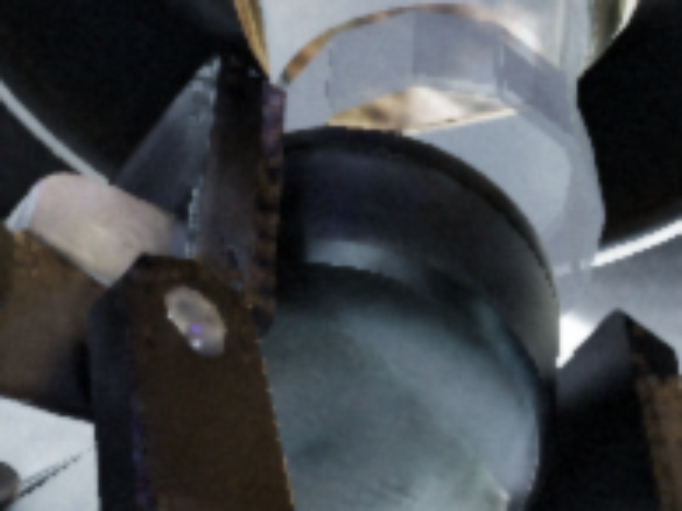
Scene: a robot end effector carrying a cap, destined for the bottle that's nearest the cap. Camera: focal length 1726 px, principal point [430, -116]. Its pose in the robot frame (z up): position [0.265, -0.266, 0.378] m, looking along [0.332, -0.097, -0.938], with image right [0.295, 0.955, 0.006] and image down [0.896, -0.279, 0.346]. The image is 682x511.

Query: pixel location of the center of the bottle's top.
[430, 230]

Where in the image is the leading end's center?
[365, 290]

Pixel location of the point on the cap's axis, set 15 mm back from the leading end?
[346, 398]

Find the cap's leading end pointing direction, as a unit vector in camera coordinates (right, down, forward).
[0.08, -0.44, 0.89]

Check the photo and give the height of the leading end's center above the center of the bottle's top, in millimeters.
5 mm

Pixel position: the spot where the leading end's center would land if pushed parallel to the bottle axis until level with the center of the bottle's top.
[367, 261]

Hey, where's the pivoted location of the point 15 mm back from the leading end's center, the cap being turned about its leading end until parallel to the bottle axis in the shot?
[360, 385]

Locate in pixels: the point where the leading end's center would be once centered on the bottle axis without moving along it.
[430, 257]

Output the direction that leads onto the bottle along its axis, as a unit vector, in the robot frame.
[0.00, 0.00, -1.00]

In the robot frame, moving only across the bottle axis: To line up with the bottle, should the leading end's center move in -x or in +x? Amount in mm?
-x, 2 mm

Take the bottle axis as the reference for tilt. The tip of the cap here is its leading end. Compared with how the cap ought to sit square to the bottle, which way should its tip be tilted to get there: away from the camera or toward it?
Away from the camera

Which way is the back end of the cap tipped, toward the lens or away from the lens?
Away from the lens

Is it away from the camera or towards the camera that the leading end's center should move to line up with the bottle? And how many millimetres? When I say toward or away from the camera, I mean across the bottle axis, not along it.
towards, 4 mm

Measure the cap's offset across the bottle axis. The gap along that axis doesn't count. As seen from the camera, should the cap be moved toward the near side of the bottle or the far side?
near

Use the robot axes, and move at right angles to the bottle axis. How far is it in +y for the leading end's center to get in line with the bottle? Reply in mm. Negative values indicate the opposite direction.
+7
